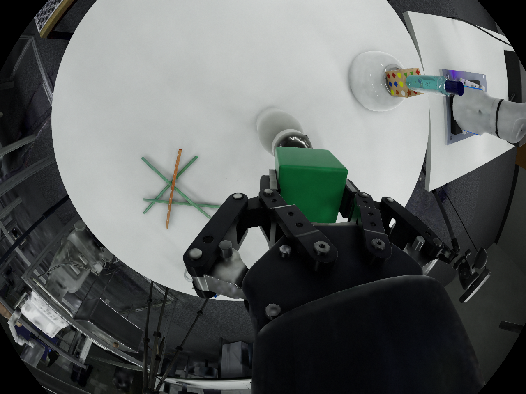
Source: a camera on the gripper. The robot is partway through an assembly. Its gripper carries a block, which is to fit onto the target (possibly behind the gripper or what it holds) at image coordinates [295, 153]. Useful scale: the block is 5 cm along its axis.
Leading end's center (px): (300, 172)
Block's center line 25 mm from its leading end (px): (305, 184)
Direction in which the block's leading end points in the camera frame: [0.01, -0.50, 0.87]

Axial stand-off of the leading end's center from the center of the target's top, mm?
Can't tell exactly from this far: roughly 18 to 40 mm. A closer look would help.
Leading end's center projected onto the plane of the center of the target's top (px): (294, 163)
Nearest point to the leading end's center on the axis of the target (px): (300, 161)
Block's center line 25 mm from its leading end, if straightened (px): (306, 183)

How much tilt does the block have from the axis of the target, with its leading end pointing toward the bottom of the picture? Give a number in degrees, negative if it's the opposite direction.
-2

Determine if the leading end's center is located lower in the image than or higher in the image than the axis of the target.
Lower

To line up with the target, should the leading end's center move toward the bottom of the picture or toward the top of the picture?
Up
